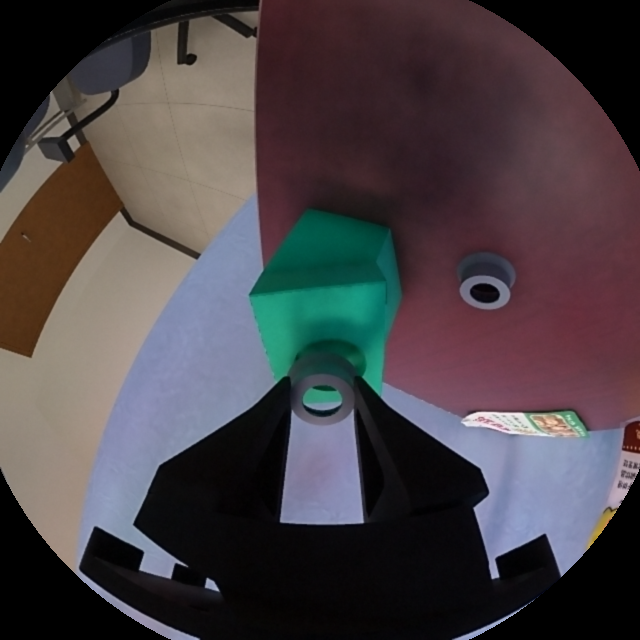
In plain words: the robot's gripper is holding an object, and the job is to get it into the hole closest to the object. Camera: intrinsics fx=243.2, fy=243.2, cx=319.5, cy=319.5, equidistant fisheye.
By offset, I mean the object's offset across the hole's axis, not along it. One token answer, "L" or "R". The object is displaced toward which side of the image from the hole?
L
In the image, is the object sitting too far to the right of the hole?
No
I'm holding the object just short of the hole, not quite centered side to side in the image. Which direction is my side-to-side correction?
Rightward.
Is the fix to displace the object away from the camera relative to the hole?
No
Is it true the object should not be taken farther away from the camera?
Yes
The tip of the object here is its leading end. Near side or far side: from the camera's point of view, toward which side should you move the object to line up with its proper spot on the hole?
Near side
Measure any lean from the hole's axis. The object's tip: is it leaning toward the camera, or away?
away
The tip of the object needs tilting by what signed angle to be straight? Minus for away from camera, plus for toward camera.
+15.0°
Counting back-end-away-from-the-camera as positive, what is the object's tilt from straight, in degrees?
-15.0 degrees
